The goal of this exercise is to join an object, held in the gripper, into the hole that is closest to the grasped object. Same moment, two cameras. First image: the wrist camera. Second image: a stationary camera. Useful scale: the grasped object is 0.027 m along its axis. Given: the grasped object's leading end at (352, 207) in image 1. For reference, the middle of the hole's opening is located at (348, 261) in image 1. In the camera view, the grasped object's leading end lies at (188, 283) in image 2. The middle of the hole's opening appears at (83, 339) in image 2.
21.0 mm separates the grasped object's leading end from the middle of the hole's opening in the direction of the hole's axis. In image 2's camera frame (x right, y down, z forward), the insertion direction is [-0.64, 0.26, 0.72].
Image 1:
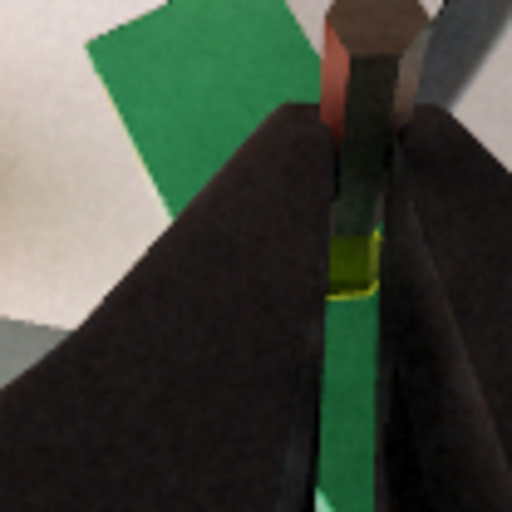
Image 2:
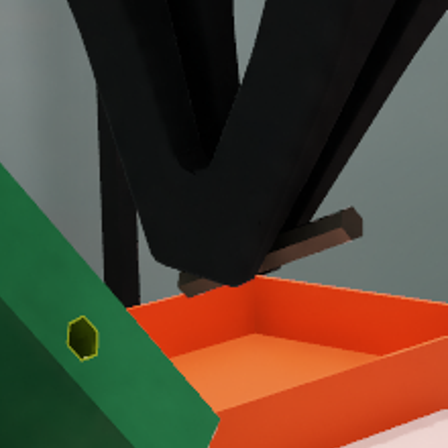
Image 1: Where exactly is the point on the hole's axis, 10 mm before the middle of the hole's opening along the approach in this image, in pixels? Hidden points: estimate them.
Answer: (349, 224)

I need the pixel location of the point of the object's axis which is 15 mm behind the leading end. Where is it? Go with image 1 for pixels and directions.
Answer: (365, 118)

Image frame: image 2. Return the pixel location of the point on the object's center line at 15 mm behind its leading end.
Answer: (275, 252)

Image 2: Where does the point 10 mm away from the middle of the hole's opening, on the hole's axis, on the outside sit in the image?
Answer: (134, 320)

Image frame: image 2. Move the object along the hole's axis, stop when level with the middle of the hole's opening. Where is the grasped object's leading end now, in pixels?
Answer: (77, 324)

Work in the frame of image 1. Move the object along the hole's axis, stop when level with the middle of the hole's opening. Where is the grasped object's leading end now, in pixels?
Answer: (349, 288)

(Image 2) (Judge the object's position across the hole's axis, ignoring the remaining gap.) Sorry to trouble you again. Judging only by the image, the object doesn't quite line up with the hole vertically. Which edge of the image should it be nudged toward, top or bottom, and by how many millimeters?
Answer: Bottom, 2.3 mm

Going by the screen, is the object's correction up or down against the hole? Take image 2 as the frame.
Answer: The correction is down on the screen.

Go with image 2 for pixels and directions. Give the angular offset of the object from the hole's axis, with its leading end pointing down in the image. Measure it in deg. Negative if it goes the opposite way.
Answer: 0

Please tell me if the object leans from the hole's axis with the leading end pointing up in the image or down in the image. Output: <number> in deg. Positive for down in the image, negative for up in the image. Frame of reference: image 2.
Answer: 0
